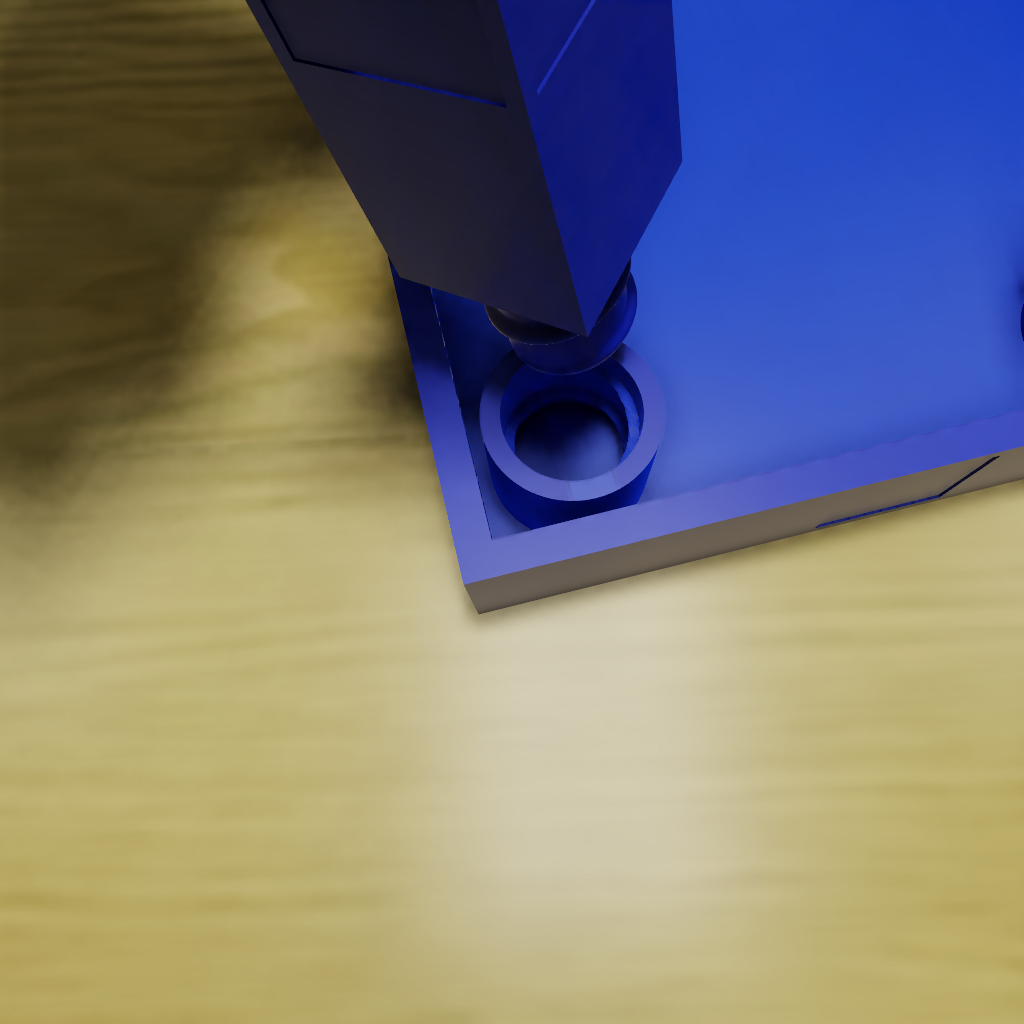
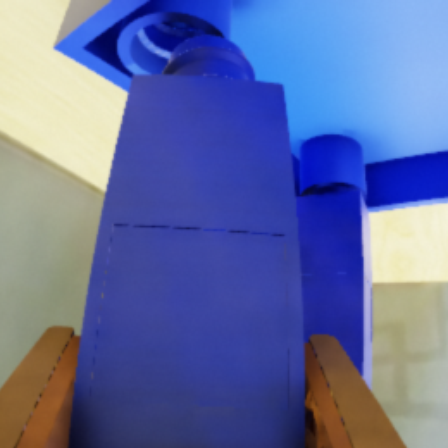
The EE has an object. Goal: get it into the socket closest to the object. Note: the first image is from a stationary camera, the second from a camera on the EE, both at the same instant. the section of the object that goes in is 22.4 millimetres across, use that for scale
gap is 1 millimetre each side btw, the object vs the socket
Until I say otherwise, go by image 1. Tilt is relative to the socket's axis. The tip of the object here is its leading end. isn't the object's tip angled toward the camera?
yes
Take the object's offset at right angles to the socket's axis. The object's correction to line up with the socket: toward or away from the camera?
Toward
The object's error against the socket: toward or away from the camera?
Away
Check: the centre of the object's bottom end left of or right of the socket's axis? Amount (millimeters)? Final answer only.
left, 1.0 mm
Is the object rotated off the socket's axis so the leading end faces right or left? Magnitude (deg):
right, 10.9°
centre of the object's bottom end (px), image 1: [569, 324]
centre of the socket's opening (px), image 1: [571, 412]
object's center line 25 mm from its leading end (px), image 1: [539, 221]
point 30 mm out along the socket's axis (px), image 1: [576, 327]
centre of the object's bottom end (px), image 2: [207, 65]
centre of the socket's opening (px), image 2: [173, 52]
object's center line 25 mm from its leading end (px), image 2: [203, 128]
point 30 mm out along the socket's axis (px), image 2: [161, 136]
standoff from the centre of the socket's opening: 9.7 mm
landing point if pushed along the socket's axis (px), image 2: [210, 40]
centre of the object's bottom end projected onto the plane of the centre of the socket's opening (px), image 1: [568, 351]
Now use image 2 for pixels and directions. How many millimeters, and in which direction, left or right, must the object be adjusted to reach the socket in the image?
9.7 mm, left
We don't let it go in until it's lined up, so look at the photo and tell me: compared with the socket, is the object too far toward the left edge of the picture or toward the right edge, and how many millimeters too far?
Toward the right edge, 9.7 mm
